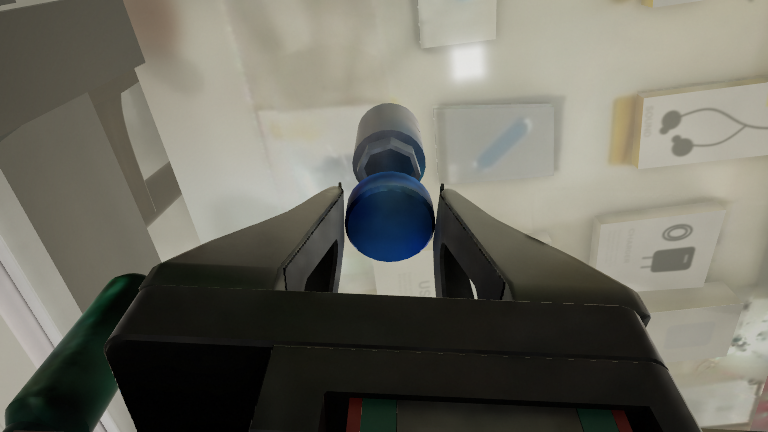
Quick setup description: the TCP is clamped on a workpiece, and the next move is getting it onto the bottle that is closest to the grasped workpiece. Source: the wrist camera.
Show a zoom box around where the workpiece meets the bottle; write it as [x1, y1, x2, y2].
[270, 70, 460, 260]
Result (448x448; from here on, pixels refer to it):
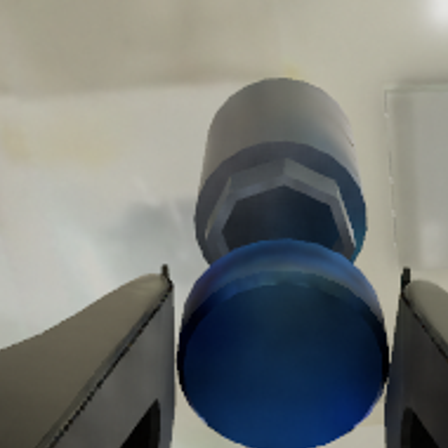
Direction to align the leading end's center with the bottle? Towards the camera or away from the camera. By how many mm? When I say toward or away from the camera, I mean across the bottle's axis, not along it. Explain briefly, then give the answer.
Leading end at (282, 331), bottle at (280, 245)
Gap along the axis ≈ 17.5 mm
Pushed straight on, it lands at (282, 271)
Its miss has a component of 26.1 px away from the camera
Scale that way ≈ 6.5 px/mm
Offset = 26.1 / 6.5 = 4.0 mm
Answer: 4.0 mm towards
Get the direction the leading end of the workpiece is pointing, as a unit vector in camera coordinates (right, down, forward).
[0.00, -0.51, 0.86]
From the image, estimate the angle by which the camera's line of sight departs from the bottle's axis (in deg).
24
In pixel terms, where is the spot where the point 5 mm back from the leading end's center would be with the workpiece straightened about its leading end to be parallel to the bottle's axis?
(282, 350)
